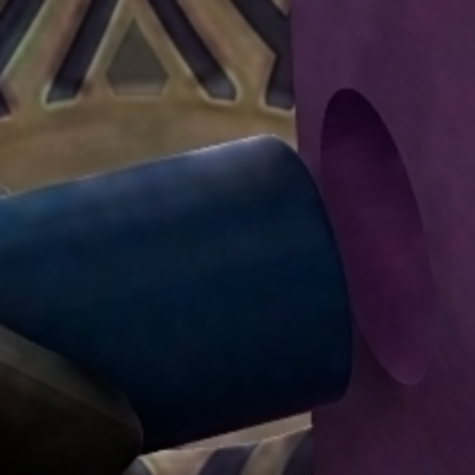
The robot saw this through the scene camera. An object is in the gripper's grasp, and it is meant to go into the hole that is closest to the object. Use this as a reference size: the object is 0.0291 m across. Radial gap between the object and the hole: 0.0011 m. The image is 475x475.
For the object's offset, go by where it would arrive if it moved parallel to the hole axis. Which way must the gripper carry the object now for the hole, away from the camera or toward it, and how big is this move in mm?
Toward the camera, 4.5 mm.
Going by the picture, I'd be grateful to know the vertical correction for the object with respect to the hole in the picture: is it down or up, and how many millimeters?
Up, 1.5 mm
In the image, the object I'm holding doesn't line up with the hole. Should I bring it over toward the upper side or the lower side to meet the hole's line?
upper
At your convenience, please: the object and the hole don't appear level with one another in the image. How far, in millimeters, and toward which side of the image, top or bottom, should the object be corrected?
Toward the top, 1.5 mm
